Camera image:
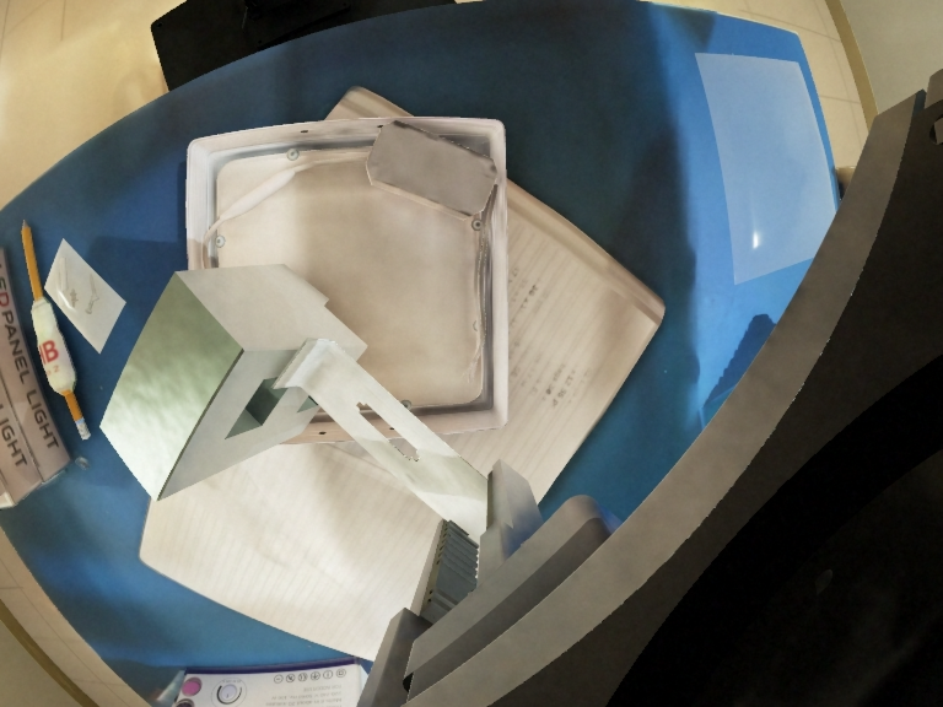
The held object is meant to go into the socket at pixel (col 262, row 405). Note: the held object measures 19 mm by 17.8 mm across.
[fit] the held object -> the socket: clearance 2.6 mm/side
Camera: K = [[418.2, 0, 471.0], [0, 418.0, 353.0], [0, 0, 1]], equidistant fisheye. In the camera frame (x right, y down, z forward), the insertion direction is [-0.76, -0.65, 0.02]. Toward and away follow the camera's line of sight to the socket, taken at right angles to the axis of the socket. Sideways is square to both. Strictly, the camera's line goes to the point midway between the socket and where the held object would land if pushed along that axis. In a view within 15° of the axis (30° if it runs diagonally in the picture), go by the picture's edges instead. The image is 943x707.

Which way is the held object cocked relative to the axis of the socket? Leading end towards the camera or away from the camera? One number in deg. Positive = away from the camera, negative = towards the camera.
2.5

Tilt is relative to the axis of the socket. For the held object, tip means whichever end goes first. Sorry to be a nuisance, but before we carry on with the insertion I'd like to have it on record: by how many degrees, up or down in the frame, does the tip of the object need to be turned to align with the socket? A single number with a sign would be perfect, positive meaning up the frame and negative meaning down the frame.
-1.7°

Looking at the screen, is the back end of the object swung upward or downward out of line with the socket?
downward

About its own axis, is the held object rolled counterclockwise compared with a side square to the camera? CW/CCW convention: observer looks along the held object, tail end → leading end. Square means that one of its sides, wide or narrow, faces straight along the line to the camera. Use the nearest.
yes

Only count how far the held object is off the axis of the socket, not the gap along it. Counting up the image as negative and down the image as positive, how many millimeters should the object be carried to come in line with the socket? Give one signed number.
+18.6 mm

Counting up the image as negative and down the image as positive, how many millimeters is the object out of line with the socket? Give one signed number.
-18.6 mm
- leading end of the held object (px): (302, 362)
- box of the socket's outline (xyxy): [224, 373, 298, 439]
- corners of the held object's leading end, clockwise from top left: (307, 337), (332, 339), (299, 383), (271, 387)
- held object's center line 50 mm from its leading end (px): (423, 476)
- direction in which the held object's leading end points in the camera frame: [-0.75, -0.65, 0.07]
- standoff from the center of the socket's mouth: 2.0 mm
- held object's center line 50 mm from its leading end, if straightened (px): (426, 472)
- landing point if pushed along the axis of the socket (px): (298, 358)
